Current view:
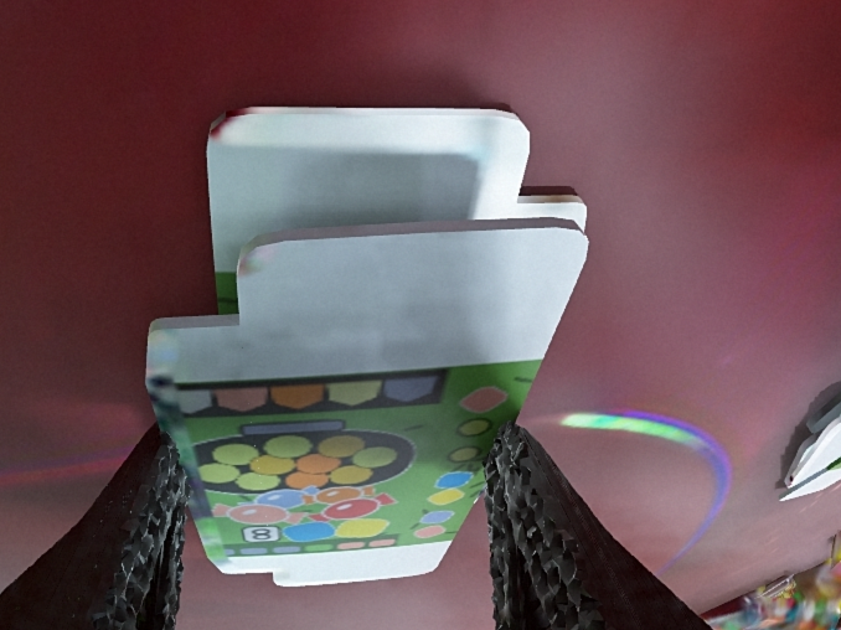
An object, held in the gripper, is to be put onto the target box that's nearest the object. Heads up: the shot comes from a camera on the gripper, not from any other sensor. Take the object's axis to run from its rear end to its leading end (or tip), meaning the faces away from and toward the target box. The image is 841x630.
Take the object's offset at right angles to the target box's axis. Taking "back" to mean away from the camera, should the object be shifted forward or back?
forward

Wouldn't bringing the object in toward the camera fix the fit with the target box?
Yes

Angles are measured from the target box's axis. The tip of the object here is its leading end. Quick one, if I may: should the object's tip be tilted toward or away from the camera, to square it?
Away

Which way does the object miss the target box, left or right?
left
